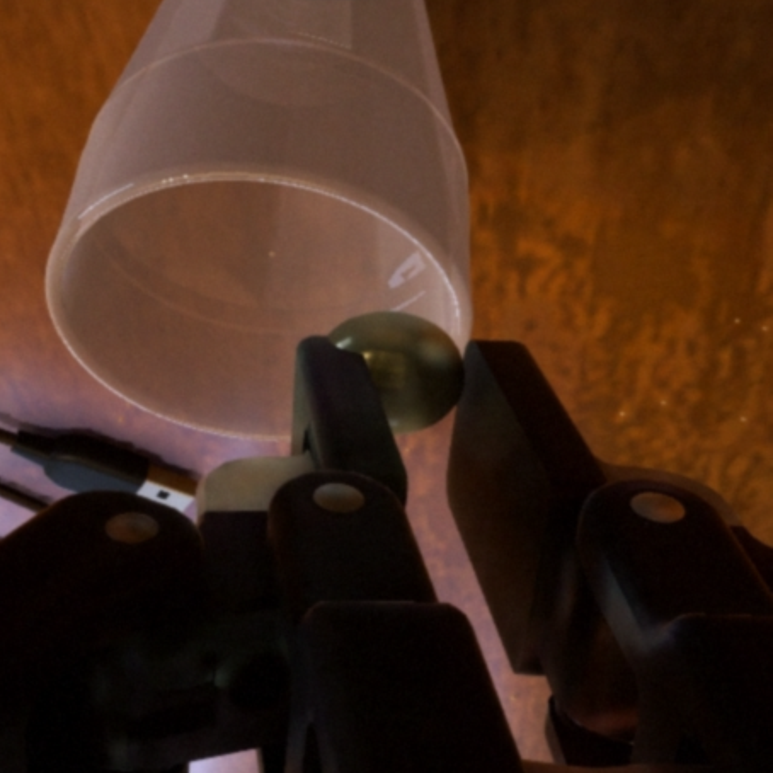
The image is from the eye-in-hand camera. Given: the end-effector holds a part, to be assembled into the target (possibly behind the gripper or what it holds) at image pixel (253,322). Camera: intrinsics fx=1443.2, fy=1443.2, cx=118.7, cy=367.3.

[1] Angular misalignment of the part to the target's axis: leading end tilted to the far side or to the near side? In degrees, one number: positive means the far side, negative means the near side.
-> +6
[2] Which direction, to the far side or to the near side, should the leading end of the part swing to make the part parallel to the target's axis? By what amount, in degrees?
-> 6° to the near side
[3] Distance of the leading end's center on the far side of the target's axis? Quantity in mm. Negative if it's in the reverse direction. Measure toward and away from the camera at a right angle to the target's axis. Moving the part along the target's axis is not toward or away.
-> 0
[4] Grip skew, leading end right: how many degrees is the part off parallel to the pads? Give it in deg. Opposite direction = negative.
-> +9
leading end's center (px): [389, 353]
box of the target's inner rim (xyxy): [60, 183, 454, 434]
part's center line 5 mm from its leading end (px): [387, 384]
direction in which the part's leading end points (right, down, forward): [0.18, -0.72, 0.67]
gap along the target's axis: 3 mm
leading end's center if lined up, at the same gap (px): [250, 339]
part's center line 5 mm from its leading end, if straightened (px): [387, 387]
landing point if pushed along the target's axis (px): [391, 335]
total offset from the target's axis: 16 mm
